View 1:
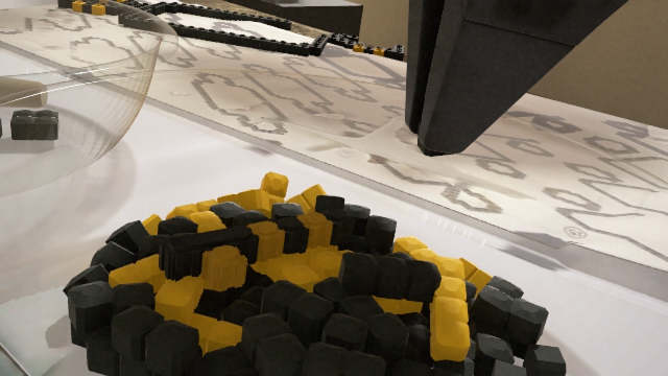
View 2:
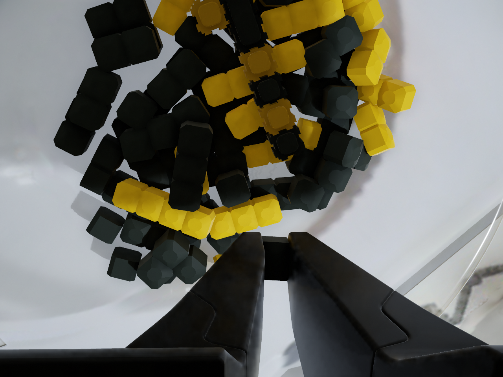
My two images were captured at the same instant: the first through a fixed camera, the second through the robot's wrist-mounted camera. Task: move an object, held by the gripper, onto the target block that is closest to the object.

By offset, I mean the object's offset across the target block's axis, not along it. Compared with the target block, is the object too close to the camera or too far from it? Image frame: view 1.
Too far
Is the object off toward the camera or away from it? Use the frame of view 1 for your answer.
away
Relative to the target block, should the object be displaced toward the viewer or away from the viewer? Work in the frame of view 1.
Toward the viewer
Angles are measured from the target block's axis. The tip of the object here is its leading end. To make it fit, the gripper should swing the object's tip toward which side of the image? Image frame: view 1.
Left
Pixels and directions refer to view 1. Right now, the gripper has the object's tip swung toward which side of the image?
Right
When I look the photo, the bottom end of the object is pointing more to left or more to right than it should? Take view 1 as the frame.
right
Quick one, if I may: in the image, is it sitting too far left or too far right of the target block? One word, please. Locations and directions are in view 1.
left
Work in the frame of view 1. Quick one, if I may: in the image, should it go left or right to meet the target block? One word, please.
right
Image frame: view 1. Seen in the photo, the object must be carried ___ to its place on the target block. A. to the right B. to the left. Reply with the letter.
A
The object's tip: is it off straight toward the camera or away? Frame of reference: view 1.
Away, by 7°.
